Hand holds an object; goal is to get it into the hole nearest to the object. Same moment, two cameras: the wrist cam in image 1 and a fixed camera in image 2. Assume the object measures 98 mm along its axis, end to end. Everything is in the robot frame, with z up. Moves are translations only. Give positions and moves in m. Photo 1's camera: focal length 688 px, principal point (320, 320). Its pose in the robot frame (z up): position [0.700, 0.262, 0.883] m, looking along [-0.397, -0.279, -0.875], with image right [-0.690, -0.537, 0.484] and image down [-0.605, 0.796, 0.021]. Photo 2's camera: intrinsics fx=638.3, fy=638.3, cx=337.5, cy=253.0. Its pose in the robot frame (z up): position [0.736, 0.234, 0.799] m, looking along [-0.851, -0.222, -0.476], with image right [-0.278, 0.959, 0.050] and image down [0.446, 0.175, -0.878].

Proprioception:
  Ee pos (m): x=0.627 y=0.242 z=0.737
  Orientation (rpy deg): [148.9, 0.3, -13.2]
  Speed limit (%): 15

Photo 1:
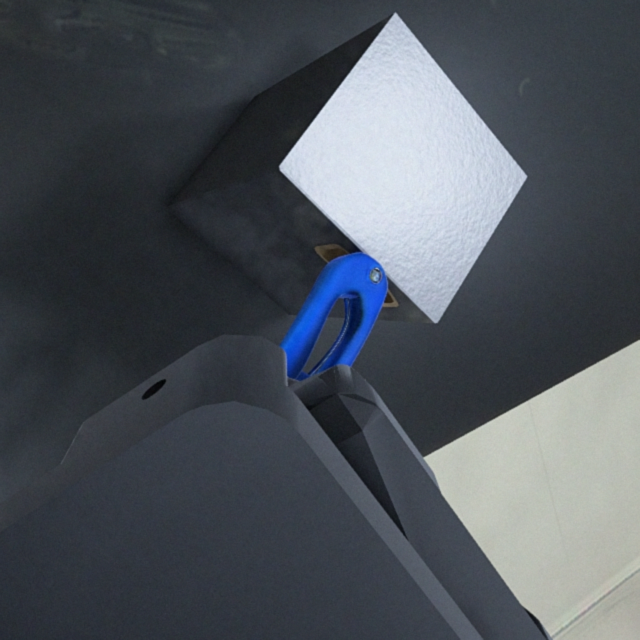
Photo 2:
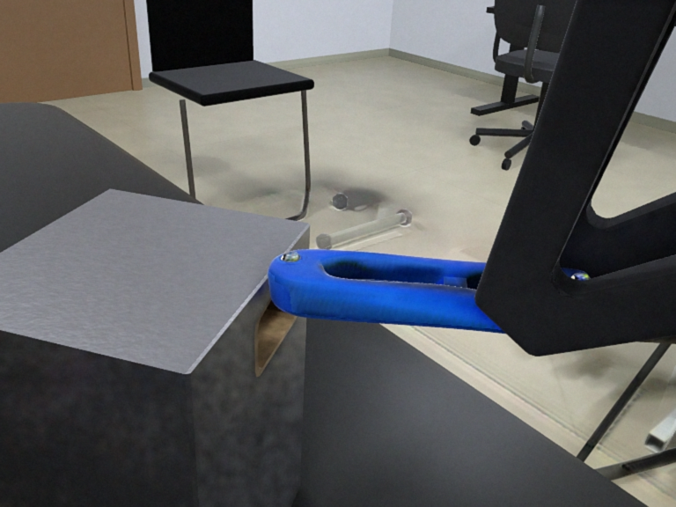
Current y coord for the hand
0.242
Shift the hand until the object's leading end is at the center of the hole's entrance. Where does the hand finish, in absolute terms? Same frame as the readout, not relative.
x=0.620 y=0.241 z=0.723
